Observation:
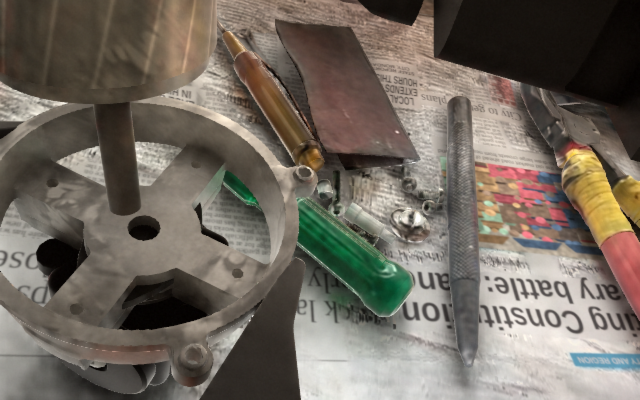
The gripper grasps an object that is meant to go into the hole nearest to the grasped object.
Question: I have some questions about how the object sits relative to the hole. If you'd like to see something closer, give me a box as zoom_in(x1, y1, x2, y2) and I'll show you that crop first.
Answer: zoom_in(50, 100, 220, 270)
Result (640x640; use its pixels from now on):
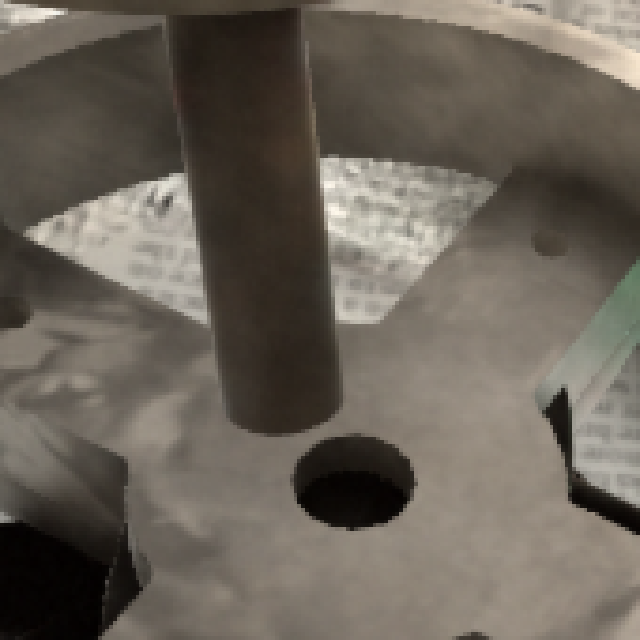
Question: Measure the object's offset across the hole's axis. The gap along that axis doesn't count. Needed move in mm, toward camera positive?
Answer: -1 mm
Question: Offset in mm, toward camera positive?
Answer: 1 mm
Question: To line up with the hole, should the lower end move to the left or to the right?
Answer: Right
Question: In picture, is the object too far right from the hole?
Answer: No
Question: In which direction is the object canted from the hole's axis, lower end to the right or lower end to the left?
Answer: Right
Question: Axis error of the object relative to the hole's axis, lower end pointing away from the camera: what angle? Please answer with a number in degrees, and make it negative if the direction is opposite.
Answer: -12
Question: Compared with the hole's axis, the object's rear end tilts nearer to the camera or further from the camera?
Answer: Further
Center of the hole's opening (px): (354, 481)
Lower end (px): (283, 398)
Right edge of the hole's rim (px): (414, 482)
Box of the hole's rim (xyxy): [293, 435, 413, 528]
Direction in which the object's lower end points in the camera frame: [-0.11, 0.78, 0.61]
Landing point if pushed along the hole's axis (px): (282, 489)
